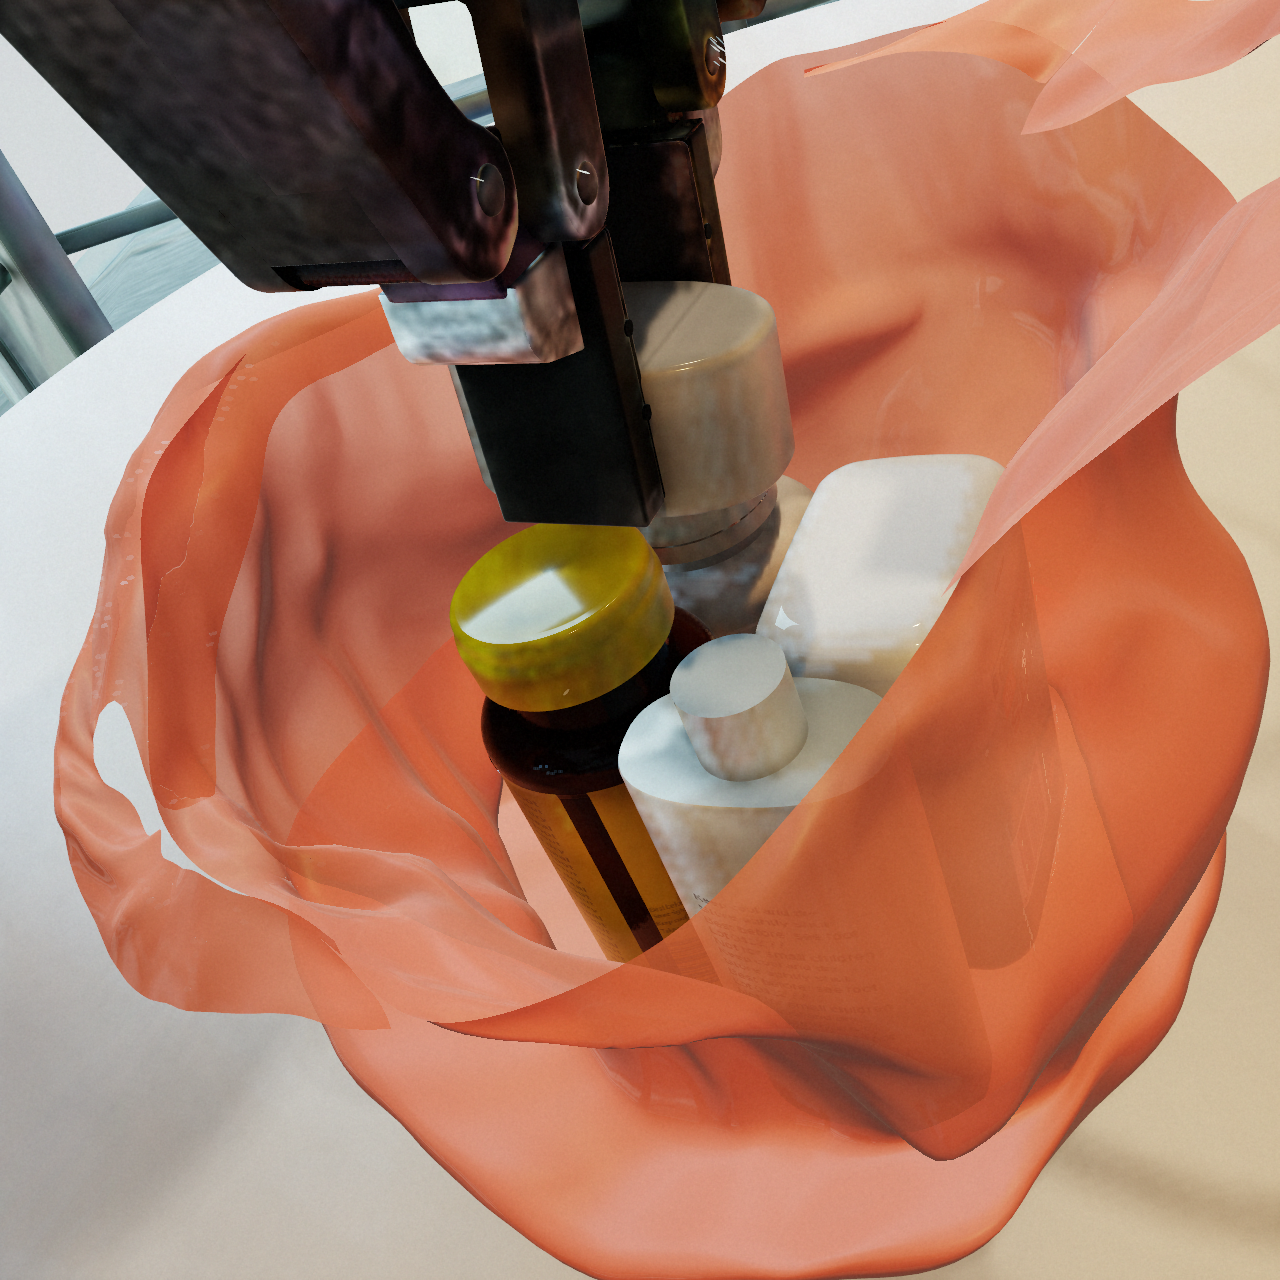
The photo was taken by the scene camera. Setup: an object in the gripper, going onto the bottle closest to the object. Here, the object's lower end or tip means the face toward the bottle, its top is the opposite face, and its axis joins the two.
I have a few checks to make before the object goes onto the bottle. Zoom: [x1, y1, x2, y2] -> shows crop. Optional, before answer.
[390, 310, 870, 790]
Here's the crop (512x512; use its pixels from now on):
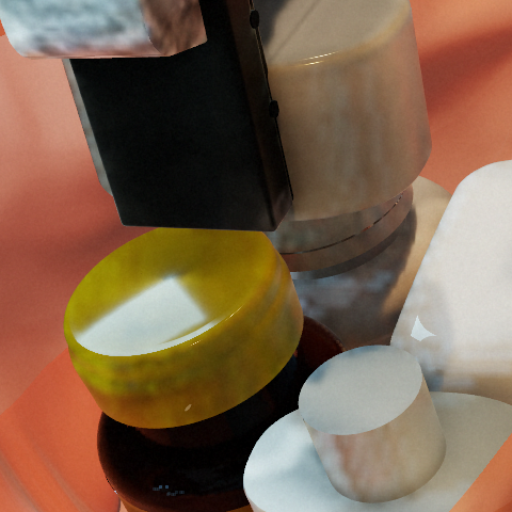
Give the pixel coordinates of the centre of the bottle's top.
(359, 388)
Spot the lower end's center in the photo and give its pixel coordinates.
(260, 159)
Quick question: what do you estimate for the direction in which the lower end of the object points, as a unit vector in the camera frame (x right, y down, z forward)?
[0.20, 0.76, 0.62]
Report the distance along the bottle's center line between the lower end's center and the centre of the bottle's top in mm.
34.3 mm
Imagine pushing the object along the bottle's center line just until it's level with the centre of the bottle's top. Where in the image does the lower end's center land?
(335, 351)
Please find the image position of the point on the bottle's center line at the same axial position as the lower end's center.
(283, 192)
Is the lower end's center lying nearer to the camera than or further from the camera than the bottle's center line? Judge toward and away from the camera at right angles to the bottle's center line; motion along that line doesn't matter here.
further
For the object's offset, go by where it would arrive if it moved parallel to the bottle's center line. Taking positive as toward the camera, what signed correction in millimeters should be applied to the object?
+9.9 mm
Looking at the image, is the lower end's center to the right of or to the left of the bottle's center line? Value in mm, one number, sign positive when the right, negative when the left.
-1.2
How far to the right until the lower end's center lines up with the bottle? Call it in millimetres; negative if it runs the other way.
+1.2
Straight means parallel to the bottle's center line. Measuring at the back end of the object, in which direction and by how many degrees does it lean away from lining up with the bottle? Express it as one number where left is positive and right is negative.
-7°
